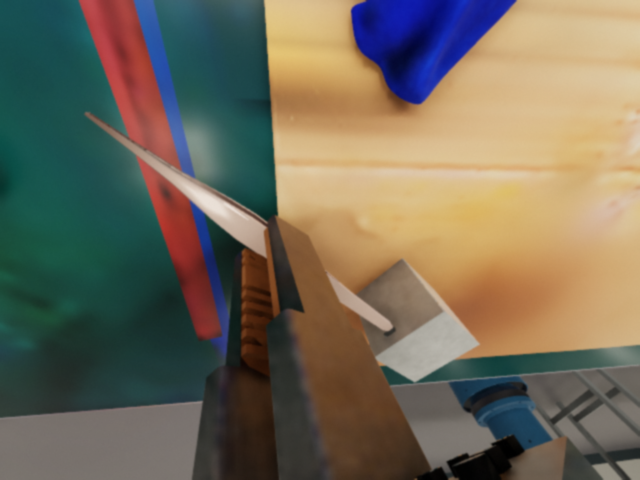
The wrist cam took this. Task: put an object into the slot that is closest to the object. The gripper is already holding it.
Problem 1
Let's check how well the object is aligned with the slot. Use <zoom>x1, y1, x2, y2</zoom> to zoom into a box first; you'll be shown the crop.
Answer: <zoom>320, 280, 420, 380</zoom>
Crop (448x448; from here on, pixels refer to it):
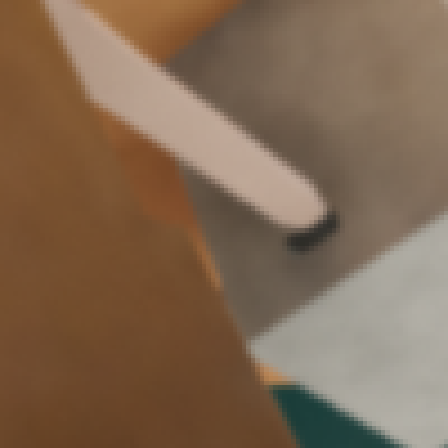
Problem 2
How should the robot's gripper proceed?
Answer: Tilt the object's rear end 3° closer to the camera, pivoting on its leading end. Move the object 1.6 mm down in the image. Then push it straight in.
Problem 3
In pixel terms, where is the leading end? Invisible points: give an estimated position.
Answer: (311, 215)
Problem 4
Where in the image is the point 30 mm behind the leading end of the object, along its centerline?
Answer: (123, 81)
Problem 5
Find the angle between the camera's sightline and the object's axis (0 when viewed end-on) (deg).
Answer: 42°
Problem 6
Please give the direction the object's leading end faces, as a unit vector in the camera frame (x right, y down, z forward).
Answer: [0.73, 0.58, 0.36]
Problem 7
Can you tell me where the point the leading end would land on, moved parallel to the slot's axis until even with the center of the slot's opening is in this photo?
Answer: (319, 220)
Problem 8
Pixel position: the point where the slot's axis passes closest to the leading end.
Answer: (304, 228)
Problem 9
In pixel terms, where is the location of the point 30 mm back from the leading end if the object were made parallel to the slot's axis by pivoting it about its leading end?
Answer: (133, 87)
